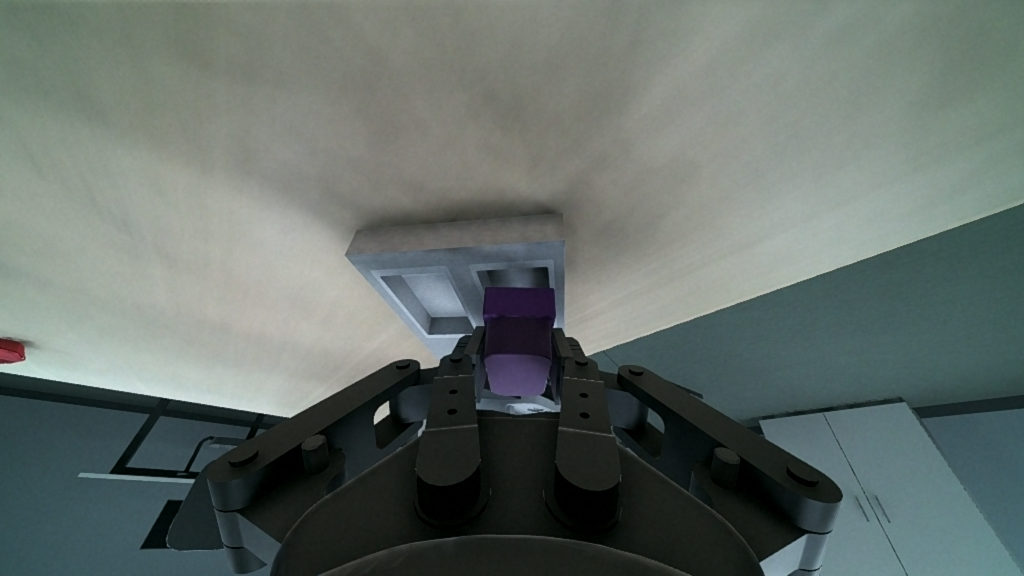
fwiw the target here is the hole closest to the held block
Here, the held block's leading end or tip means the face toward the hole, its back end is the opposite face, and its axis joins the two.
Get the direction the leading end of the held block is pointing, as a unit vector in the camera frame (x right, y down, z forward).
[0.03, -0.82, 0.57]
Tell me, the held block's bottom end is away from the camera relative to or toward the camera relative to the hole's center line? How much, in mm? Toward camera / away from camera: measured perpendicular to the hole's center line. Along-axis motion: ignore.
Away, 1.6 mm
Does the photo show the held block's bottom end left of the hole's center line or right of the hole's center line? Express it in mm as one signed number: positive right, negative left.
-0.4
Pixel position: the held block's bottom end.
(518, 320)
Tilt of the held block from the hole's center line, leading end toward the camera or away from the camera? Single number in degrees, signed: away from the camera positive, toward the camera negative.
0
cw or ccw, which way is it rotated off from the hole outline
cw
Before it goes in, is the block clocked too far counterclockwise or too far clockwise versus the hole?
clockwise
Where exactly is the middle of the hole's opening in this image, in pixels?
(519, 305)
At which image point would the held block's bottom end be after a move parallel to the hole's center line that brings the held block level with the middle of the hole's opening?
(519, 307)
